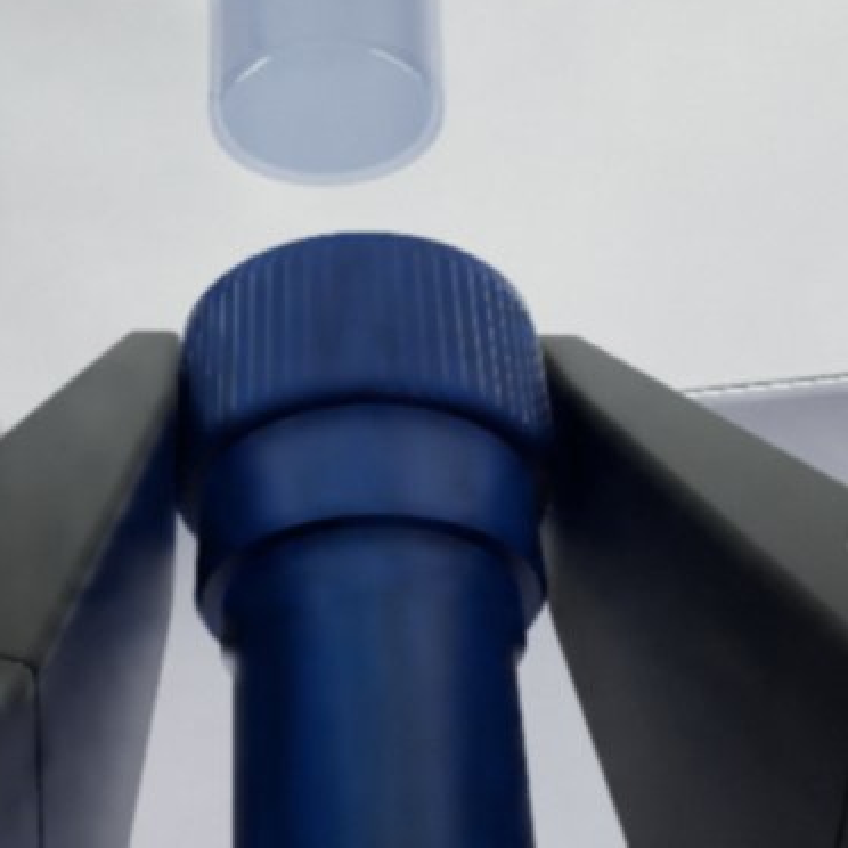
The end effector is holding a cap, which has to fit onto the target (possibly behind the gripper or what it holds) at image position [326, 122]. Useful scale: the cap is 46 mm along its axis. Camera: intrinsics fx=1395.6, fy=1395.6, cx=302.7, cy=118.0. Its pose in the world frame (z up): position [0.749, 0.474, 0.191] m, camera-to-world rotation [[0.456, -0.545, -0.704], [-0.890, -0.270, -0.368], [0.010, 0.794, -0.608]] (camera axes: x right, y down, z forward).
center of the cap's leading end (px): (358, 350)
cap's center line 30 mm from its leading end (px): (377, 726)
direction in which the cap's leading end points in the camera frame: [-0.01, -0.67, 0.74]
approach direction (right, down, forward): [-0.01, -0.79, 0.61]
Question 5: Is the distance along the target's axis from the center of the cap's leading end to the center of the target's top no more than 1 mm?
no
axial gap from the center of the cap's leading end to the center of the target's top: 19.7 mm
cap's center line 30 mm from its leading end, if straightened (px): (373, 757)
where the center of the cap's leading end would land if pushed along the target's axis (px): (350, 149)
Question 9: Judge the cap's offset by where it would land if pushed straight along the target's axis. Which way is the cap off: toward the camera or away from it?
Away from the camera, 4.0 mm.
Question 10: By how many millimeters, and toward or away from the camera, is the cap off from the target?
4.0 mm away from the camera.
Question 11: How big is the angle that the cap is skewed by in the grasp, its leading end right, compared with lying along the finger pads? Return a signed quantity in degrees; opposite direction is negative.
1
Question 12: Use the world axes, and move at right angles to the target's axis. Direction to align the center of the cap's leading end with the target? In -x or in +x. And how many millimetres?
+x, 2.6 mm
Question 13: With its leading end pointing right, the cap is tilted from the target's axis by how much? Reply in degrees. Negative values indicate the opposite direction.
0
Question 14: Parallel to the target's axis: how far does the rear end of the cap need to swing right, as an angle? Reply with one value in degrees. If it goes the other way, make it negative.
0
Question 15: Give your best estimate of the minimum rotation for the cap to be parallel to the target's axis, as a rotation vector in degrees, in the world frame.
[5, -10, 0]
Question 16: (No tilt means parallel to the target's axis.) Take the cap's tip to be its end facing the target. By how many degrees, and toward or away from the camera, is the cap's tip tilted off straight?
11 degrees, away from the camera.
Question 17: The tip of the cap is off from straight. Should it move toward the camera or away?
toward
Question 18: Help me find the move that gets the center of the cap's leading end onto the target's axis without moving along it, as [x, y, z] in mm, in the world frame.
[2.6, 3.7, 0.0]
